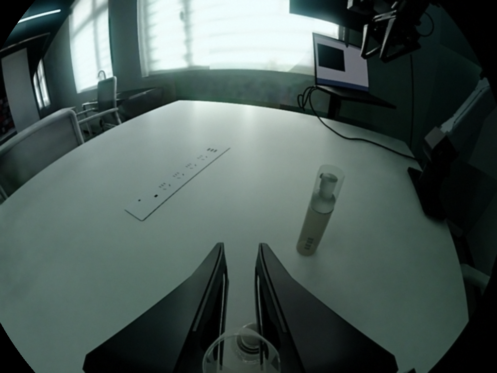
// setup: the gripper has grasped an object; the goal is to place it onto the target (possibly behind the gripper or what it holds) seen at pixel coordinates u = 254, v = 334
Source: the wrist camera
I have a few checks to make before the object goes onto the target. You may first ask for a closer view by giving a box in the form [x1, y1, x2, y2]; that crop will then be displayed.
[190, 273, 290, 373]
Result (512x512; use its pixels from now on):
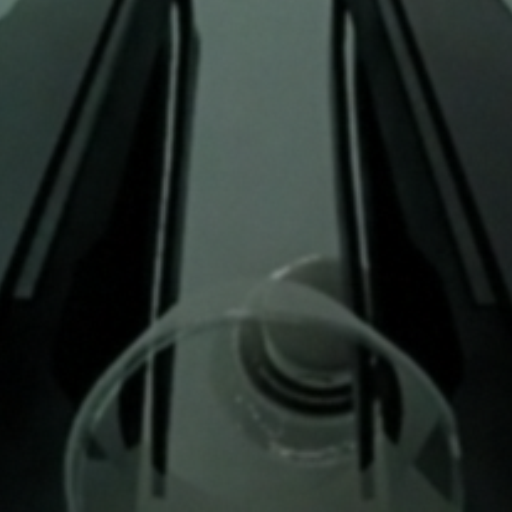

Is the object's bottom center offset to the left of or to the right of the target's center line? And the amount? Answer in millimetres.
left, 7 mm

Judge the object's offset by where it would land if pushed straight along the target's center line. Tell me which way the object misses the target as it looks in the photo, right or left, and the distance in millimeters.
Left, 7 millimeters

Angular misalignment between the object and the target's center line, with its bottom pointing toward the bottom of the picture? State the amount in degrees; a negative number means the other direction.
-13.7

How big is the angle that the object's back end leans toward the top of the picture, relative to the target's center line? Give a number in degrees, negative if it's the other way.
-13.7

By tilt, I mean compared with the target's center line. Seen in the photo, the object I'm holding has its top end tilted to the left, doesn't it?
No

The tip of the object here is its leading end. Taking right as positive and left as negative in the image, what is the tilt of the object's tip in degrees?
-2.3°

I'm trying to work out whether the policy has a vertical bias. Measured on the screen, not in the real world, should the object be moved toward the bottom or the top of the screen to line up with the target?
Top

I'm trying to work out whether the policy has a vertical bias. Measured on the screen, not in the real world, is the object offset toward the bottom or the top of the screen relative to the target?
Bottom
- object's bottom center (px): [258, 391]
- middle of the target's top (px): [328, 312]
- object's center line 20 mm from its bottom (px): [261, 427]
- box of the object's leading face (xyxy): [131, 277, 385, 501]
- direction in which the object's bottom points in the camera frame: [-0.05, 0.63, 0.78]
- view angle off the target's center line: 9.7°

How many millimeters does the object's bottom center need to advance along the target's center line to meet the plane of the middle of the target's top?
Hard to tell from nearly end-on: about 0 to 9 mm. A side view would help.
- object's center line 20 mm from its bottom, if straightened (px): [251, 370]
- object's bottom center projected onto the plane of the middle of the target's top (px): [260, 396]
